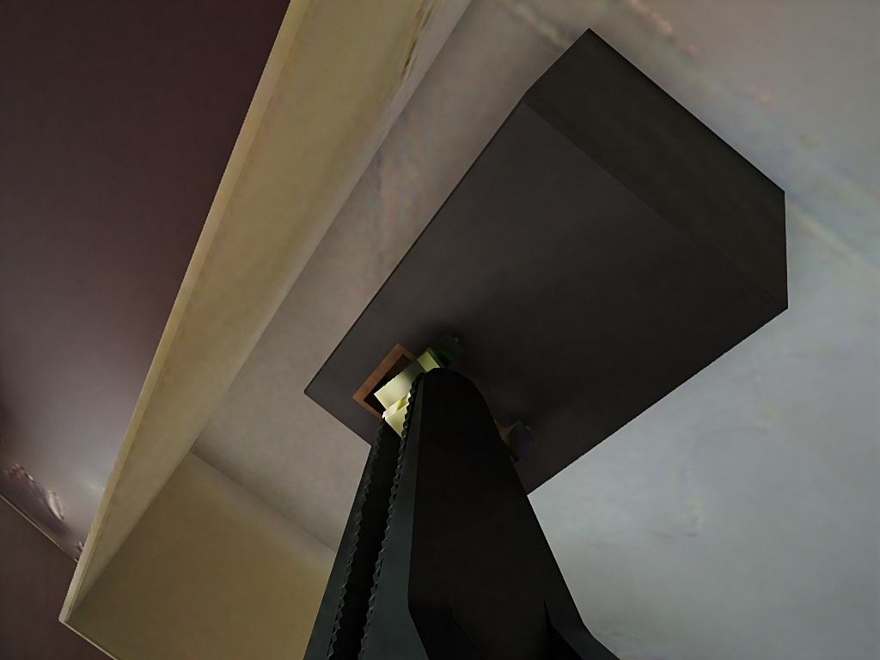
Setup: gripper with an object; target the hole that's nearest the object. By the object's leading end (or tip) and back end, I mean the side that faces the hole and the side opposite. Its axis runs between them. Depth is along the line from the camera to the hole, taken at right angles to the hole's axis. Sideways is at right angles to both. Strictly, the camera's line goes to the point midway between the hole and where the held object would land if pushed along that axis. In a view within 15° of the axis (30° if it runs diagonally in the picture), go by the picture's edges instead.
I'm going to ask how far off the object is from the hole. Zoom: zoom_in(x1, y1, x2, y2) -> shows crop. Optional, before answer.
zoom_in(190, 150, 680, 640)
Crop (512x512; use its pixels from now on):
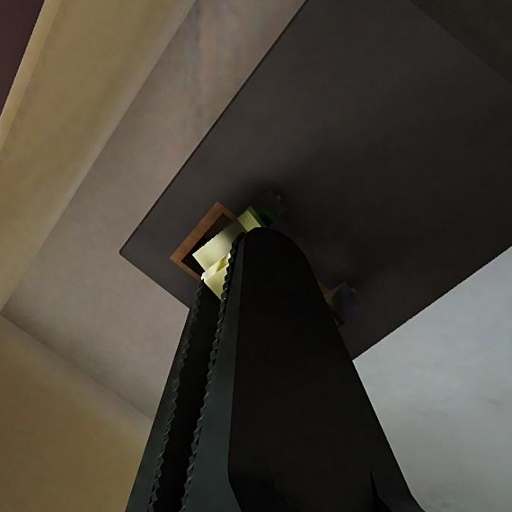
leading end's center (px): x=294, y=258
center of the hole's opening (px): x=254, y=280
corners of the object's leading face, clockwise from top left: x=237, y=227, x=278, y=194, x=356, y=290, x=310, y=317
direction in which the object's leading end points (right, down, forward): [0.51, -0.39, 0.77]
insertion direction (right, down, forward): [0.36, -0.53, 0.76]
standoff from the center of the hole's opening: 1.6 mm
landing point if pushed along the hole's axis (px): x=299, y=250
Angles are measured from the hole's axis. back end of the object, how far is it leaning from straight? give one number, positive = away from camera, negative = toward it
-3°
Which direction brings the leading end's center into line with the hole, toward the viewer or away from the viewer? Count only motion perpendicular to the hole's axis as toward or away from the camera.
away
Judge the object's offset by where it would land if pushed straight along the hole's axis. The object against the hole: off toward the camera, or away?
toward the camera
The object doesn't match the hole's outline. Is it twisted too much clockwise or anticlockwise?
clockwise
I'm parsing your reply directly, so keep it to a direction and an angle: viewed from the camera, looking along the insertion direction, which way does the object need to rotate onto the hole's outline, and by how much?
counterclockwise 7°
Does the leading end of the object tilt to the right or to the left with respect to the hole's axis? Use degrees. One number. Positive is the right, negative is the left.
11
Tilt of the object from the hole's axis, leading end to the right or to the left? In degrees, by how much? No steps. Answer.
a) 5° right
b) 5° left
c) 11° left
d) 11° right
d
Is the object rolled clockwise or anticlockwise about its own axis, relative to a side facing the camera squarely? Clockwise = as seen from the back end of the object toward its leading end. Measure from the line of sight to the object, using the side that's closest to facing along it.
clockwise
